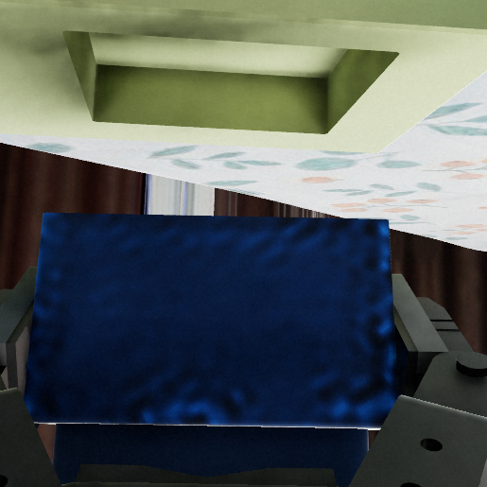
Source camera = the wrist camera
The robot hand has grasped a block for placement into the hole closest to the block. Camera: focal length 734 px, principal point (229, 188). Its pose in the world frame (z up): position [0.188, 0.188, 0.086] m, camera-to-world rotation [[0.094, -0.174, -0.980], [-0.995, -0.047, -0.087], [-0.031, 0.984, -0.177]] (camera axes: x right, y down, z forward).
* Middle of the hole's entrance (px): (220, 92)
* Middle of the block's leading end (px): (216, 256)
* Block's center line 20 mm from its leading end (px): (214, 348)
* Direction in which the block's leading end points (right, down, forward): [0.02, -0.95, 0.32]
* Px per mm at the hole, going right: 4.3
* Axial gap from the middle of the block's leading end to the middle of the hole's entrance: 38.0 mm
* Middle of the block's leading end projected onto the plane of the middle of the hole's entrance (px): (222, 92)

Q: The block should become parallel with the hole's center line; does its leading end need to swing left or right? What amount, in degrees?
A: 1° right

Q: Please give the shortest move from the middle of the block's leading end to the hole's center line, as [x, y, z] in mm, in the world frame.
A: [-0.5, 0.3, 0.0]

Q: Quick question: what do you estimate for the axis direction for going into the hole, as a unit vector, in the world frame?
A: [0.00, 0.00, -1.00]

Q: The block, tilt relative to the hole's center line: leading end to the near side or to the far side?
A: Far side

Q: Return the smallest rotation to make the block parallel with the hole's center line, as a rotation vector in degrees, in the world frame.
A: [0, -9, 0]

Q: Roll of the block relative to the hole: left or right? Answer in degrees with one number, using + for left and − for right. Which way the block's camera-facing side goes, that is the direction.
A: 5

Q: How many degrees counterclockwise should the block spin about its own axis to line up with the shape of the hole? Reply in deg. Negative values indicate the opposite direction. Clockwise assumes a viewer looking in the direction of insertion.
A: -5

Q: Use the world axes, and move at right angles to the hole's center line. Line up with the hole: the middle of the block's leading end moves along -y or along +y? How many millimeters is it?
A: 0.3 mm +y

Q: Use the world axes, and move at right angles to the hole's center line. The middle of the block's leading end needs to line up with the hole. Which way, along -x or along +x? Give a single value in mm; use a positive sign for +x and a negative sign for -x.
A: -0.5
